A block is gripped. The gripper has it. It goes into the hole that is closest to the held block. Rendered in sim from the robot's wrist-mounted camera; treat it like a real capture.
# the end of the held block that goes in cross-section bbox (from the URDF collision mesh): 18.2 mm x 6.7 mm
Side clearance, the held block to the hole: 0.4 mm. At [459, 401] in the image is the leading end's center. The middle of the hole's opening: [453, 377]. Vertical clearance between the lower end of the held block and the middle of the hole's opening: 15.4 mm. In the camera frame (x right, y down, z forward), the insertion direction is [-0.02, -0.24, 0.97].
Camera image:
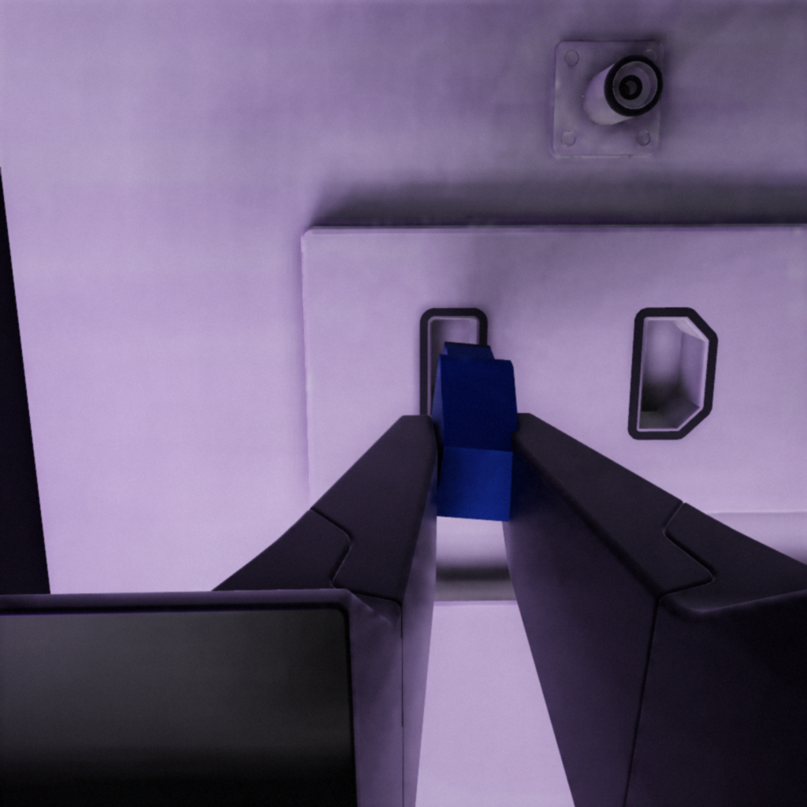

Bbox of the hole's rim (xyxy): [430, 318, 476, 433]
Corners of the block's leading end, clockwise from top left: [444, 341], [490, 345], [473, 457], [429, 453]
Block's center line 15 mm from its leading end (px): [468, 445]
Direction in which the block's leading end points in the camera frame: [-0.02, -0.40, 0.92]
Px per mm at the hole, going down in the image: 5.8
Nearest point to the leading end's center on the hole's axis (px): [460, 398]
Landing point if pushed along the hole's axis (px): [451, 379]
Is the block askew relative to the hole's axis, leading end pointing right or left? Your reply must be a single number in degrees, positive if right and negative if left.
0
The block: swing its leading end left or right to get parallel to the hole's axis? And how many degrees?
0°
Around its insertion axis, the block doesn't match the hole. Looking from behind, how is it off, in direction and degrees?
Clockwise by 6°
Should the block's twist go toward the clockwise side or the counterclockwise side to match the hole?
counterclockwise
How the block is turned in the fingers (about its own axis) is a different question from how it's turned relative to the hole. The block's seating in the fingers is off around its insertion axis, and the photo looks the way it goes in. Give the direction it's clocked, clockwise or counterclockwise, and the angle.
clockwise, 6°
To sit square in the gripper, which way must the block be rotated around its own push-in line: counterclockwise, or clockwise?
It must be rotated counterclockwise, by 6 degrees.
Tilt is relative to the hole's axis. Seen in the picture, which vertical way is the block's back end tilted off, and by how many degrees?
Down, 10°
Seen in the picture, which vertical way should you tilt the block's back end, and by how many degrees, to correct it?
Up, 10°
